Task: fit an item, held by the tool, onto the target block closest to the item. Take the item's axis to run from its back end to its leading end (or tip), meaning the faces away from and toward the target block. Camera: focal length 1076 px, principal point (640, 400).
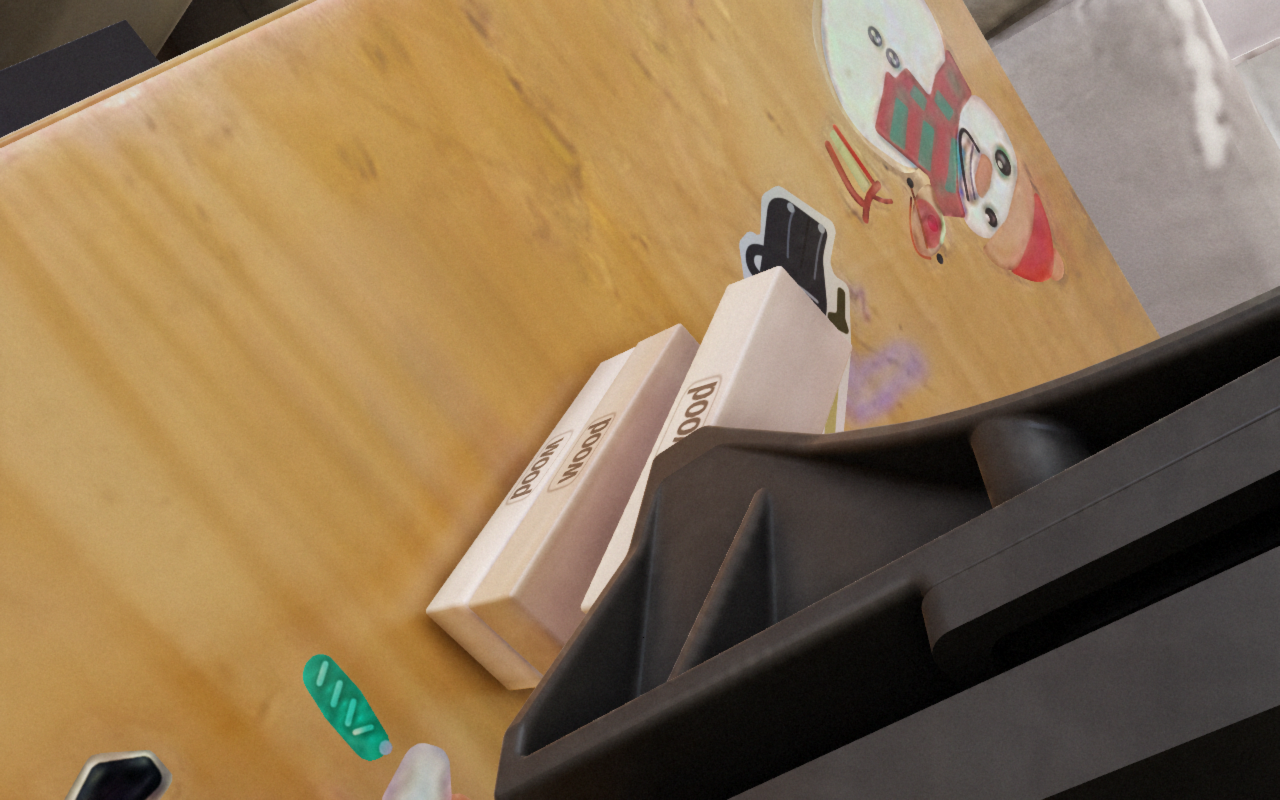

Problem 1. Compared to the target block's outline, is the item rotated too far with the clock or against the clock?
against
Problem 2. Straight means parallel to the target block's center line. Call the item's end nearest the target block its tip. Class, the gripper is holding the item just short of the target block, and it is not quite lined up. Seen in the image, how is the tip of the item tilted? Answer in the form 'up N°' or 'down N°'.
up 4°
